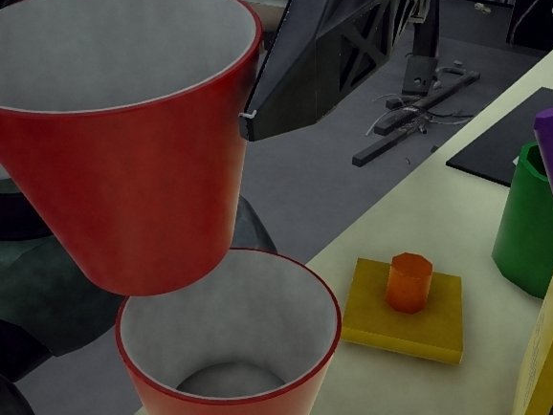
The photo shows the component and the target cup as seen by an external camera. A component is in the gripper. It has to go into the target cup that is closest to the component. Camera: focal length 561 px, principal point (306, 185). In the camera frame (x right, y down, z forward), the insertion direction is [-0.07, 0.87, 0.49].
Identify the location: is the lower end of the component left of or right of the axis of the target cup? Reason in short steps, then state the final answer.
Lower end at (157, 237), target cup at (231, 312)
Gap along the axis ≈ 18.5 mm
Pushed straight in, it lands at (162, 298)
Its miss has a component of 68.8 px left
Scale that way ≈ 4.16 px/mm
Offset = 68.8 / 4.16 = 16.5 mm
Answer: Left
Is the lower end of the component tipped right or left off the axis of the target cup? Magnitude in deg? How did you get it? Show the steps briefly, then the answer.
Lower end at (157, 237)
50 mm back along its center line: (107, 33)
If it were straight, that would be at (139, 18)
The difference has a component of 28.8 px left
At about 5.77 px/mm, that's 28.8 / 5.77 = 5.0 mm
Its top leans asin(5.0 / 50) = 6° that way, so its lower end points right
Answer: Right, 6°
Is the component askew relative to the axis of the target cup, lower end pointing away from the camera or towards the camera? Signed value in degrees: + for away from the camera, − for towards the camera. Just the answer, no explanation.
9
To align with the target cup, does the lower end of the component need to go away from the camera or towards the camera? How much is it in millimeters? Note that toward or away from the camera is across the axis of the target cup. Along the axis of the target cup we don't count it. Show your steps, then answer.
Lower end at (157, 237), target cup at (231, 312)
Gap along the axis ≈ 18.5 mm
Pushed straight in, it lands at (162, 298)
Its miss has a component of 19.0 px away from the camera
Scale that way ≈ 2.75 px/mm
Offset = 19.0 / 2.75 = 6.9 mm
Answer: Towards, 6.9 mm
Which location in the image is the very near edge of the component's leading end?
(156, 296)
